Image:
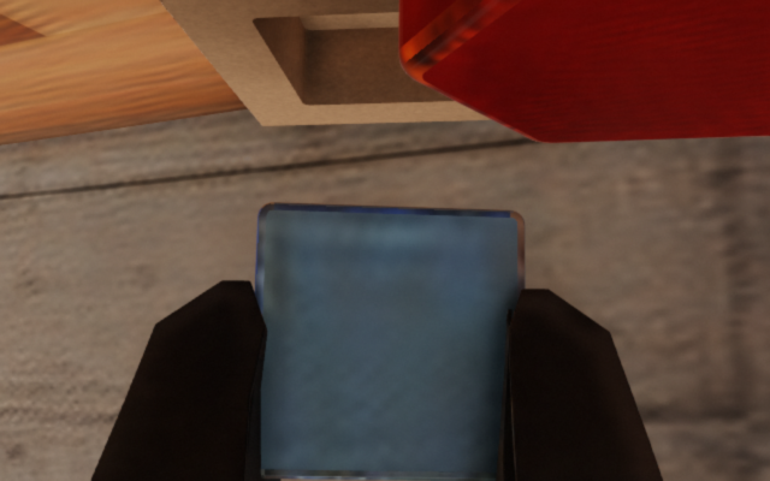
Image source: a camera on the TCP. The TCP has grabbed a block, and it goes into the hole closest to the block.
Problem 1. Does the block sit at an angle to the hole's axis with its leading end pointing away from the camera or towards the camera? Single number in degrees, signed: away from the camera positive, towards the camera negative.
-1
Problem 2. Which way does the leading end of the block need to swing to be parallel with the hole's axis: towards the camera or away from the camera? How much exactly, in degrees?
away, 1°
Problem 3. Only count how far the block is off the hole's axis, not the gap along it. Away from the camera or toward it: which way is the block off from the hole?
toward
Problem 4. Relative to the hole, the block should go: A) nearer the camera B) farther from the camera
B
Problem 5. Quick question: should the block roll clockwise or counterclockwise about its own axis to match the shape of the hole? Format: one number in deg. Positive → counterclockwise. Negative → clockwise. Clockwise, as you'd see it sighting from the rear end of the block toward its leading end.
10
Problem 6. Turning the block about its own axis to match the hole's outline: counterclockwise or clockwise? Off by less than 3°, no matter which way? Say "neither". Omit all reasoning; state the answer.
counterclockwise
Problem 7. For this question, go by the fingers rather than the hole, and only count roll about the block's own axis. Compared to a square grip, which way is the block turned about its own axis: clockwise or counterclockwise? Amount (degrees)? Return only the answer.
clockwise, 6°
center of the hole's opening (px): (399, 63)
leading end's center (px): (384, 226)
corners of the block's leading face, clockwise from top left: (257, 200), (526, 209), (479, 246), (272, 239)
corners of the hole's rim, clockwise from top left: (250, 18), (527, 7), (517, 99), (304, 105)
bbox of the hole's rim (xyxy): [250, 7, 527, 105]
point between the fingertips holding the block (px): (386, 331)
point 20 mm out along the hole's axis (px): (398, 198)
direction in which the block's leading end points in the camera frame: [0.02, -0.99, 0.15]
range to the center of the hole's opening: 13.1 cm
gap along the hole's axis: 26.3 mm
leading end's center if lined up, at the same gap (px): (398, 242)
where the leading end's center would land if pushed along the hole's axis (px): (385, 29)
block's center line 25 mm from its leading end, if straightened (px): (382, 429)
